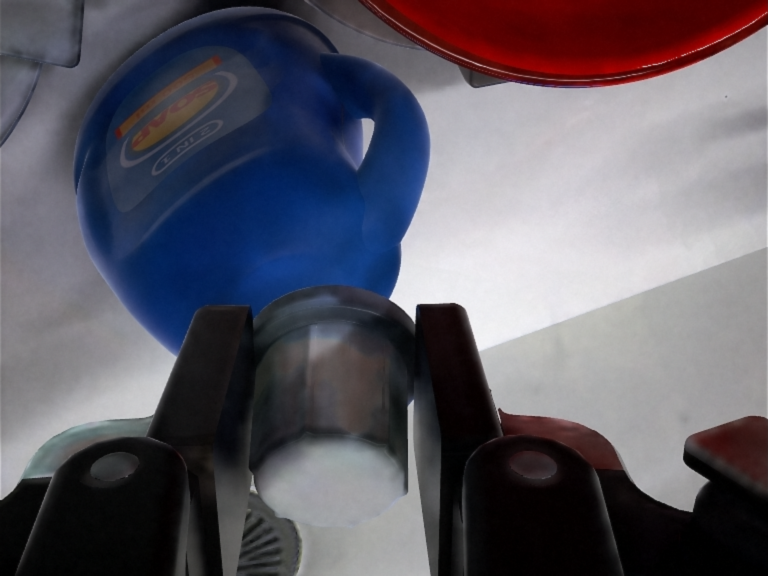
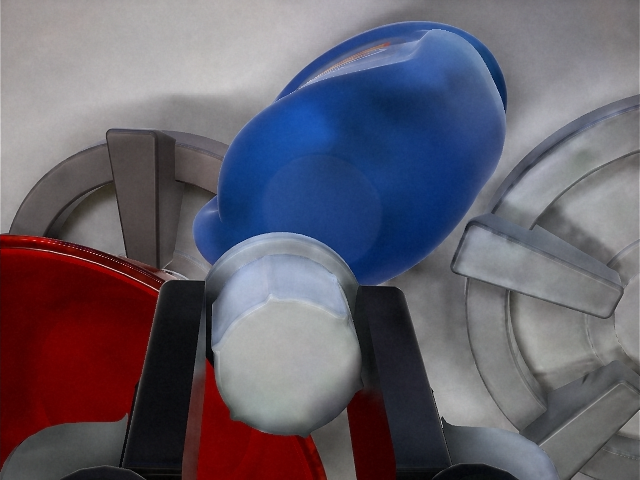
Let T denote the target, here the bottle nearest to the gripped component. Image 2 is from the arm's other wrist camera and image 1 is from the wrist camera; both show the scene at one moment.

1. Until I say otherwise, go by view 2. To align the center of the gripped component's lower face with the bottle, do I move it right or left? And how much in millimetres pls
Right, 0.5 mm
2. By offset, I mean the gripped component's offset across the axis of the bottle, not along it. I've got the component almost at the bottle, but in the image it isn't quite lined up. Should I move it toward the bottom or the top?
top
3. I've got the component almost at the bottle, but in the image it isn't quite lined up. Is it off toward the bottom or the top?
bottom
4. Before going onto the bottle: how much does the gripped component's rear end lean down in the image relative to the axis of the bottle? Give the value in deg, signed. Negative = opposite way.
-8
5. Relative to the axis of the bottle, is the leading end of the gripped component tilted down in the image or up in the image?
Down
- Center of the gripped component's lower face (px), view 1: [334, 351]
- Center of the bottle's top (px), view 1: [294, 312]
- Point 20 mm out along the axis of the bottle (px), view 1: [326, 378]
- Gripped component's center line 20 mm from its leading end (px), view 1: [330, 459]
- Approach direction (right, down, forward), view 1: [-0.33, -0.49, 0.81]
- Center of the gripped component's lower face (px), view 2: [280, 311]
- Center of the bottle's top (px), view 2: [318, 214]
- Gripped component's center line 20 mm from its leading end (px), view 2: [287, 358]
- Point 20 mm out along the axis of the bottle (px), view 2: [290, 252]
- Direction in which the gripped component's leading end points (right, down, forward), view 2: [-0.10, -0.22, 0.97]
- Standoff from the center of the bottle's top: 24.8 mm
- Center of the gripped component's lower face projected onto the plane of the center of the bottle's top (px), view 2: [316, 255]
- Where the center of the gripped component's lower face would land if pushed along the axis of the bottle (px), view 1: [291, 271]
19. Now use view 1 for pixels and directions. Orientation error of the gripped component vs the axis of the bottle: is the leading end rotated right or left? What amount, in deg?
Right, 20 deg
